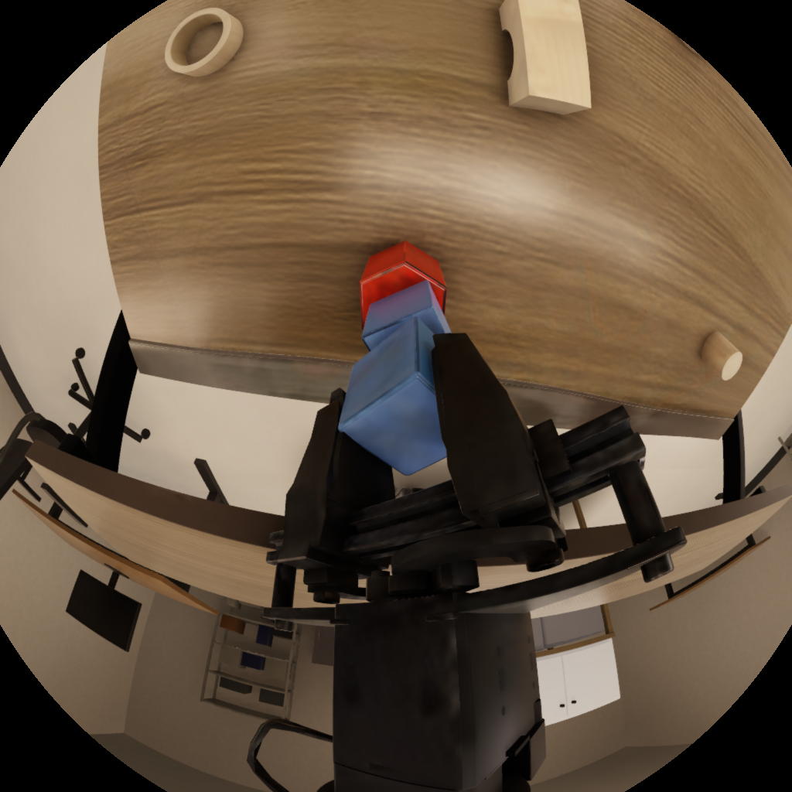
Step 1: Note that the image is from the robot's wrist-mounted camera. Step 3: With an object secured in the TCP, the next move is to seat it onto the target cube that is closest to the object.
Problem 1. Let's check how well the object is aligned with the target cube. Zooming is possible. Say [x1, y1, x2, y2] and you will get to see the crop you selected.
[320, 250, 520, 450]
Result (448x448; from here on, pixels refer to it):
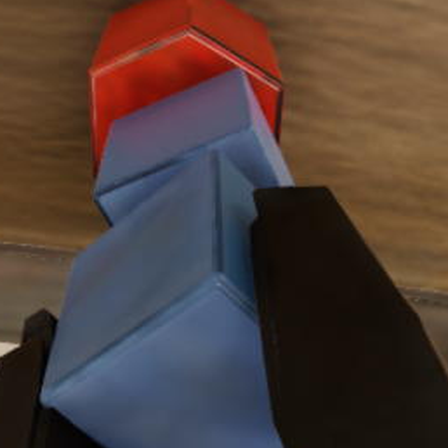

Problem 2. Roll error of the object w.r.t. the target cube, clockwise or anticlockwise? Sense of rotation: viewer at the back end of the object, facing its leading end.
anticlockwise

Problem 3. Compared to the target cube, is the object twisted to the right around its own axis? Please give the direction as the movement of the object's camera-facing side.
no

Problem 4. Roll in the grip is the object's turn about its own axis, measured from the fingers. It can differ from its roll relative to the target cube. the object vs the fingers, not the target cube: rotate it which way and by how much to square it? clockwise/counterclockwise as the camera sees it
clockwise, 7°

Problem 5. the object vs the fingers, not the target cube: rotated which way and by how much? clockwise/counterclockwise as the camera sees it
counterclockwise, 7°

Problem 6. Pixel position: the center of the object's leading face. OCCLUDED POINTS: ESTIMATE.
(205, 269)

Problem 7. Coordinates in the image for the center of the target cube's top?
(208, 235)

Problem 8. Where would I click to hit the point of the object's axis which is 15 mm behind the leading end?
(205, 334)

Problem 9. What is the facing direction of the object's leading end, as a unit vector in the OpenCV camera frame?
[0.04, -0.65, 0.76]

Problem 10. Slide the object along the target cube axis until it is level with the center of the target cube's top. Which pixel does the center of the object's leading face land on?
(204, 236)

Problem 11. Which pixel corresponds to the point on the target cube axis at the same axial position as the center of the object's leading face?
(208, 269)
